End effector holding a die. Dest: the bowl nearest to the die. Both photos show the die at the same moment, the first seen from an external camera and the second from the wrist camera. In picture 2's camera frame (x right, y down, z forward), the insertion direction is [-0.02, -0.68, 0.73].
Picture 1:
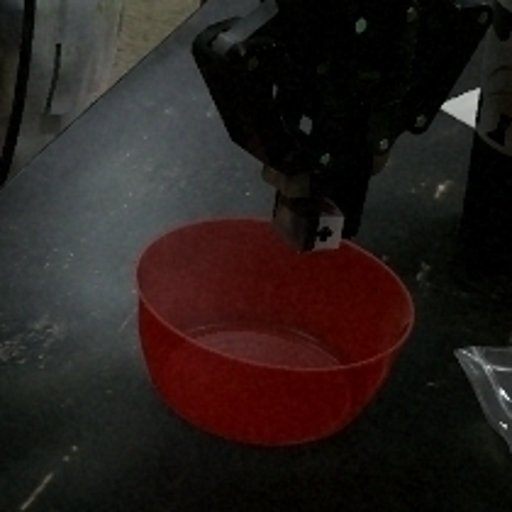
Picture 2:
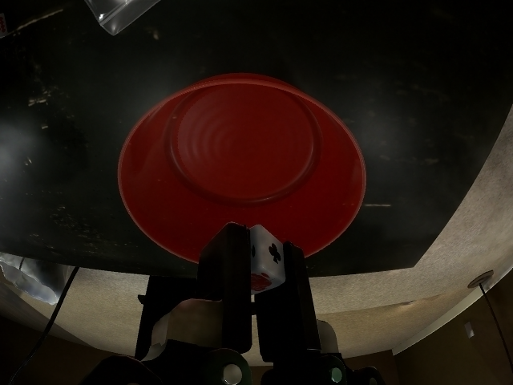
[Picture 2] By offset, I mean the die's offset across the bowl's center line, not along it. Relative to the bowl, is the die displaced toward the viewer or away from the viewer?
Toward the viewer
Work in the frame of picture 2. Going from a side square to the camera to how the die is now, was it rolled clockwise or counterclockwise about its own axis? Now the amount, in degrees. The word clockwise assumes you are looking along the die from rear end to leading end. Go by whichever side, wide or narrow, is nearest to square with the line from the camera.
36° counterclockwise
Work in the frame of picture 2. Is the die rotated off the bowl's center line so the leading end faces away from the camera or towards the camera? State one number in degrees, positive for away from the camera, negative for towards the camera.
0
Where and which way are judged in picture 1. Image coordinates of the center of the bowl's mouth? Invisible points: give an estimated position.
(275, 287)
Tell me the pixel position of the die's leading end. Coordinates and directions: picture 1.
(314, 240)
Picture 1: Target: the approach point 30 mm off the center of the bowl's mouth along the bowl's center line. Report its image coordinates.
(287, 225)
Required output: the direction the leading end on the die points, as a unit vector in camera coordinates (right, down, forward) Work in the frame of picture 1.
[-0.17, 0.87, 0.47]
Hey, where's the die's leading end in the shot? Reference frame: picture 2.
(254, 242)
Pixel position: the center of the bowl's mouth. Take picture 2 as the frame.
(240, 206)
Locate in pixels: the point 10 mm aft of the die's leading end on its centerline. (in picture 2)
(254, 266)
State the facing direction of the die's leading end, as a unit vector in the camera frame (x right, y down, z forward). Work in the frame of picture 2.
[-0.03, -0.68, 0.73]
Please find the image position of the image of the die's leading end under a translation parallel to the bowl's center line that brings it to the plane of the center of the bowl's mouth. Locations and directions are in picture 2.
(253, 184)
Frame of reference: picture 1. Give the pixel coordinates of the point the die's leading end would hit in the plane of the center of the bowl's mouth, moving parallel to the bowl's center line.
(300, 303)
